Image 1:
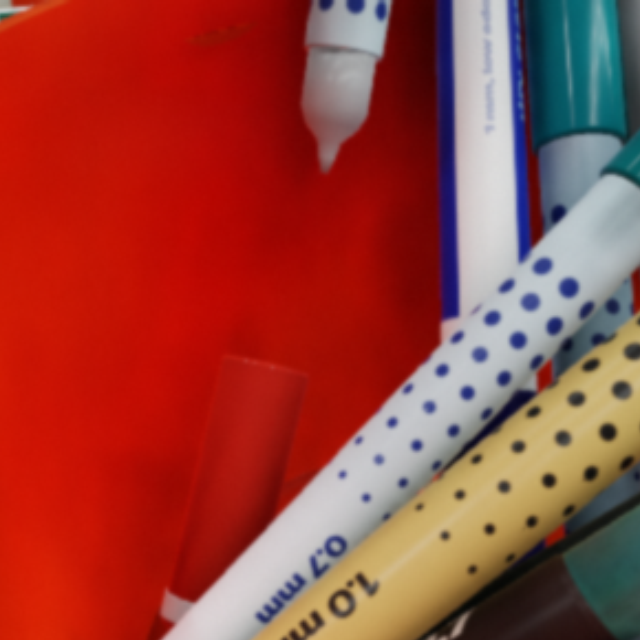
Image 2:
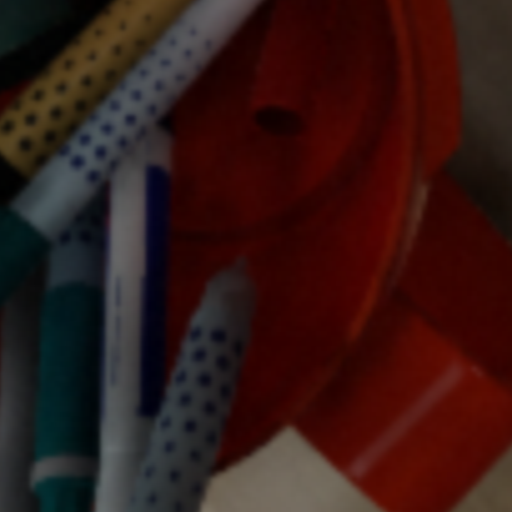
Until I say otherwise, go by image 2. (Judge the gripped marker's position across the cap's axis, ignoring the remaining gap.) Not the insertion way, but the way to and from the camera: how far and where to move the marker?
2.5 mm closer to the camera
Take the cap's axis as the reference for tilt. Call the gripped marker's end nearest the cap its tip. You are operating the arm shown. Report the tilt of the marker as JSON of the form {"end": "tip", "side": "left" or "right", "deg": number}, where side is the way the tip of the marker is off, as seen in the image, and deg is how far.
{"end": "tip", "side": "right", "deg": 3}
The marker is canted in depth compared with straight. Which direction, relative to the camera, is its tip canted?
Away from the camera
